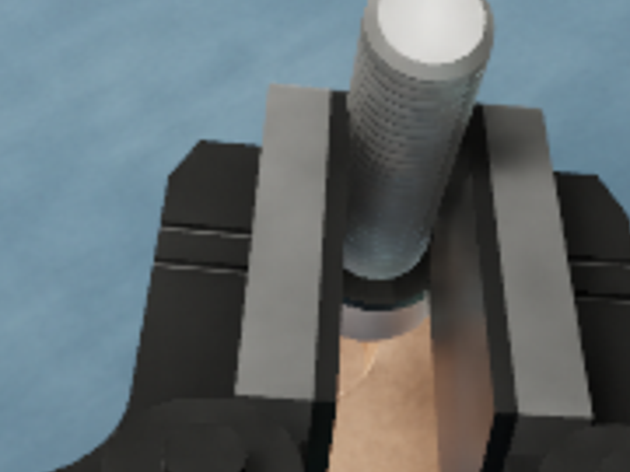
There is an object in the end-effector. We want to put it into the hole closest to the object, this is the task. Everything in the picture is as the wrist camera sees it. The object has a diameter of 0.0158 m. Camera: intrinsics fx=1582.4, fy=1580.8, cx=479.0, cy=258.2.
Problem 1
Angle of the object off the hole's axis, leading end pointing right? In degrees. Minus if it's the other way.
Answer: 3

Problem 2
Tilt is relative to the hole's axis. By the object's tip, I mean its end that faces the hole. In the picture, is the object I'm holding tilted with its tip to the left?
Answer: No

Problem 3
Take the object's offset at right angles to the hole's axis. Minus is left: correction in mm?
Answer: -3.8 mm

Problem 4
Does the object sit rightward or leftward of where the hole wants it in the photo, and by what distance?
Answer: Rightward, 3.8 mm

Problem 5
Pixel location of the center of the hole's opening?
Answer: [304, 330]

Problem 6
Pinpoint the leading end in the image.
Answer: [366, 270]

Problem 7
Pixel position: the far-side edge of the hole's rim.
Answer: [330, 265]

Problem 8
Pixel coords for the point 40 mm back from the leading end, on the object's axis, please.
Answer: [415, 79]

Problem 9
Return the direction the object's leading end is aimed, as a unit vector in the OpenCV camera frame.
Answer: [-0.16, 0.38, 0.91]

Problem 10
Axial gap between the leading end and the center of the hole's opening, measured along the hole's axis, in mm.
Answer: 20.8 mm

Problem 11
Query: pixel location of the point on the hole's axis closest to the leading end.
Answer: [328, 263]

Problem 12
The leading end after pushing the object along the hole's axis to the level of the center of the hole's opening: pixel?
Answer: [339, 336]
